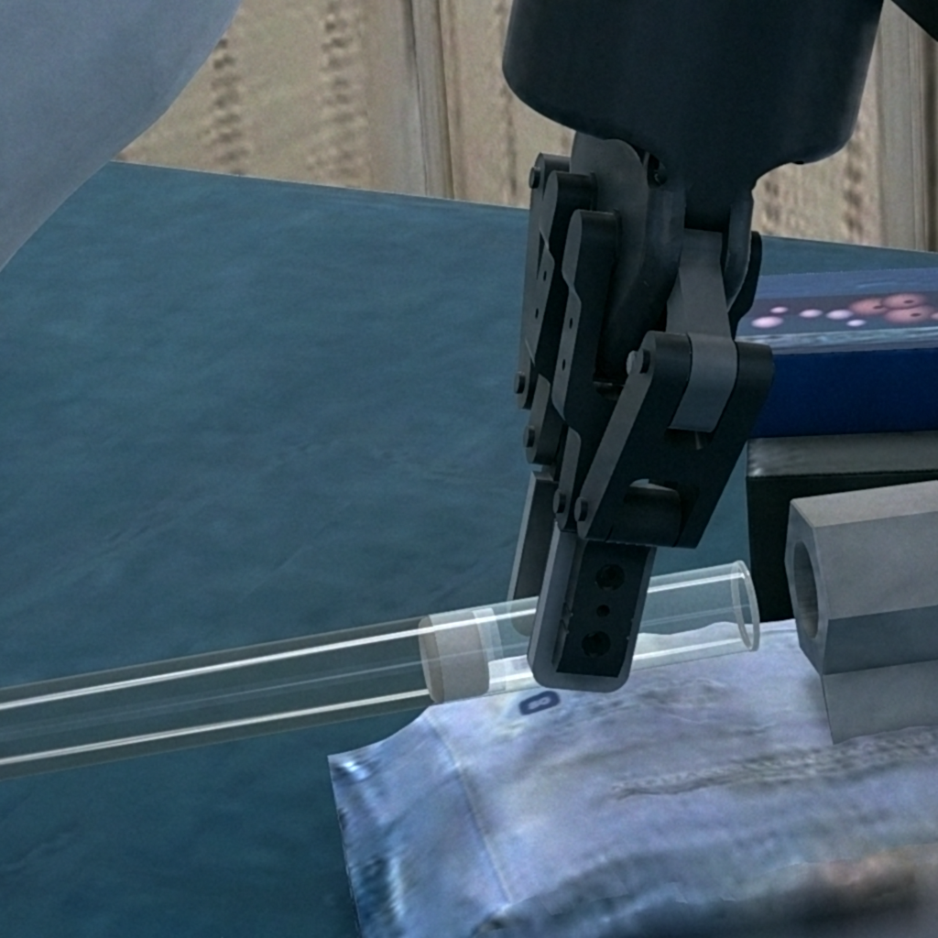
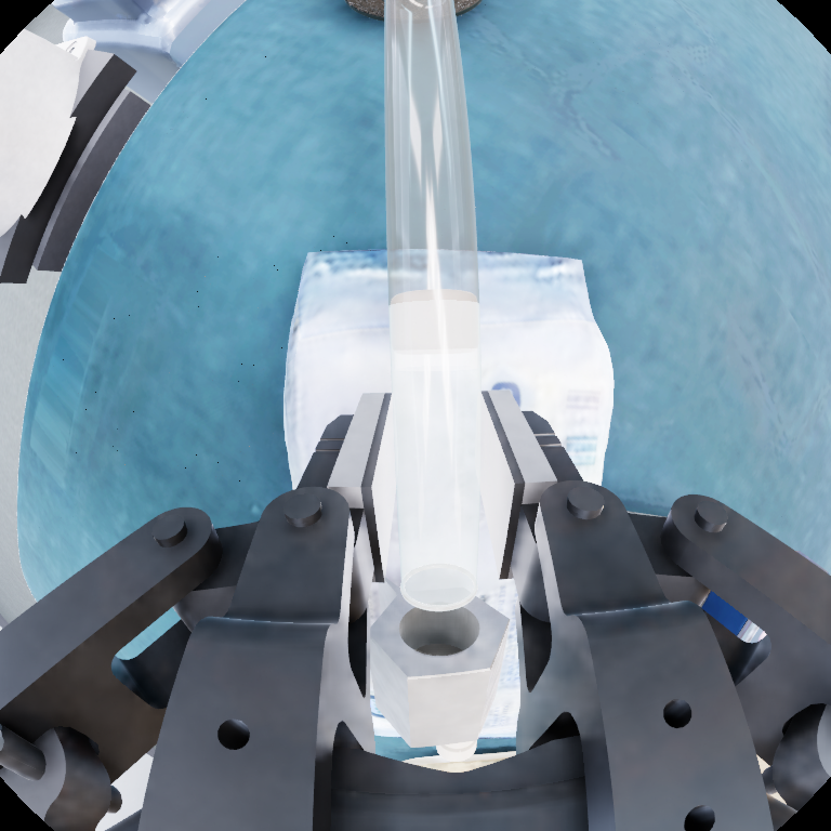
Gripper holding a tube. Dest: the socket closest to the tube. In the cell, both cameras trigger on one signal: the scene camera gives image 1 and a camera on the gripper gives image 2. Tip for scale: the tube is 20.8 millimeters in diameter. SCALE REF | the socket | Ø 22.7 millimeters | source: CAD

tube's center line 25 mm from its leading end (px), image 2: [438, 504]
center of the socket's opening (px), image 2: [439, 627]
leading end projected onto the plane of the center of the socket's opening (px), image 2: [438, 622]
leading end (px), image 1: [748, 605]

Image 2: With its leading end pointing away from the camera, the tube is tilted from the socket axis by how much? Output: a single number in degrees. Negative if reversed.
-2
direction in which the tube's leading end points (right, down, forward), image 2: [0.03, 0.98, 0.19]
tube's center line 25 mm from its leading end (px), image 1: [640, 624]

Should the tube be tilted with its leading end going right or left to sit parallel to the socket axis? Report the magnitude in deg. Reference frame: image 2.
1° left
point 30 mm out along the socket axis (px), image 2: [441, 539]

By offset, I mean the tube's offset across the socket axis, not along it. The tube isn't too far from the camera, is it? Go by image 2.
Yes, it is.

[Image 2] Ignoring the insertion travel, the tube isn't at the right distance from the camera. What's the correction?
Bring it closer to the camera.
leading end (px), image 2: [439, 587]
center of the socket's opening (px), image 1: [805, 589]
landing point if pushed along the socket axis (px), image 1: [806, 598]

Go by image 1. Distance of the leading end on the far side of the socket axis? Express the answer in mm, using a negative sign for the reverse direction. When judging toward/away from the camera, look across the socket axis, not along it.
0.7

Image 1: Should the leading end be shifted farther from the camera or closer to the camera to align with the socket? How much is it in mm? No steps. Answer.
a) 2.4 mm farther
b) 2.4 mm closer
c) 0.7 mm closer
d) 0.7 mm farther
c
